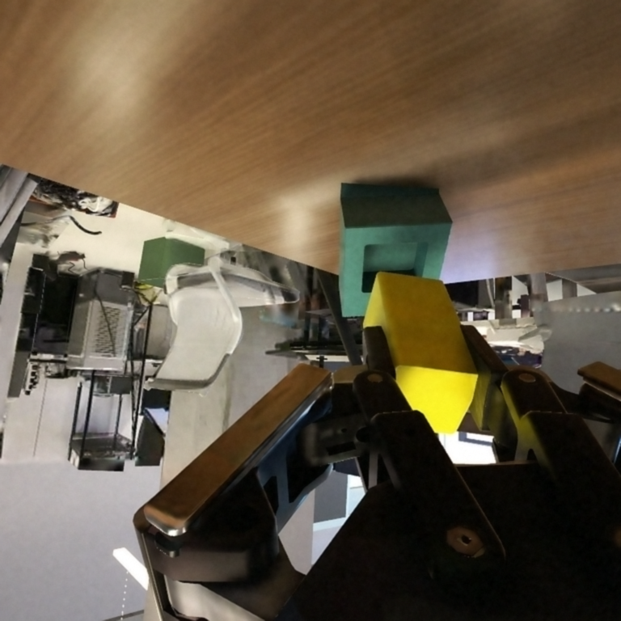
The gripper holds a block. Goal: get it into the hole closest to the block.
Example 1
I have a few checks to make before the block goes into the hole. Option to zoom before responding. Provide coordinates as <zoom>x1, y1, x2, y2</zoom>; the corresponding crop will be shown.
<zoom>230, 160, 540, 470</zoom>
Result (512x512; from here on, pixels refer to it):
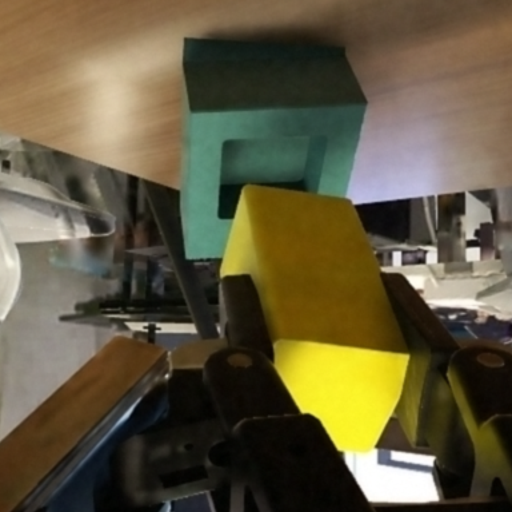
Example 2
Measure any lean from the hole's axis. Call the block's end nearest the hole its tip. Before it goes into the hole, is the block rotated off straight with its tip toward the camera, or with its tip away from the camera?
It's rotated with its tip away from the camera.
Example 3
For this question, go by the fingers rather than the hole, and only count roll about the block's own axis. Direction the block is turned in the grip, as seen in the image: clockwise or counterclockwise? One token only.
clockwise
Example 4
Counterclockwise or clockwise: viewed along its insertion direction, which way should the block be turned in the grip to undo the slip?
It should be turned counterclockwise in the grip.
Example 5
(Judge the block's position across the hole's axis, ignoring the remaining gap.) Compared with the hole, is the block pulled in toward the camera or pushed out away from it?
Pulled in
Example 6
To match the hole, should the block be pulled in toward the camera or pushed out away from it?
Pushed out
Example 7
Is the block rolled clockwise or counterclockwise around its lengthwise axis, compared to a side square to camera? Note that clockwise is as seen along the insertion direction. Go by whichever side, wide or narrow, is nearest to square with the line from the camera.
clockwise
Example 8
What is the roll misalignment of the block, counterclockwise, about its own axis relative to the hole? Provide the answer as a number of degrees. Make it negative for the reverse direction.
-11
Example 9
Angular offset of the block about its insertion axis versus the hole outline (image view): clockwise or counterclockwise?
clockwise
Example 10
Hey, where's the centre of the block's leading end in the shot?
[283, 237]
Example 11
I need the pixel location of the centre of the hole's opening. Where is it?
[270, 179]
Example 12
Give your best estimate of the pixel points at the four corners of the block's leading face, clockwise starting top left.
[243, 182], [353, 198], [319, 287], [218, 273]
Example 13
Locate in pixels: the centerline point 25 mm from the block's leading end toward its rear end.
[299, 295]
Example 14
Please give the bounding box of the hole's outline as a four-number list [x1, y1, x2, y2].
[217, 134, 328, 219]
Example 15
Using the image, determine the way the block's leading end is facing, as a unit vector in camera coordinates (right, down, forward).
[0.02, -0.57, 0.82]
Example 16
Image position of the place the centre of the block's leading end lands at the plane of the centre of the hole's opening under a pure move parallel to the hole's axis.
[265, 167]
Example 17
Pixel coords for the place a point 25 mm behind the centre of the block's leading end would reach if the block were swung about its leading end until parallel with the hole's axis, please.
[302, 307]
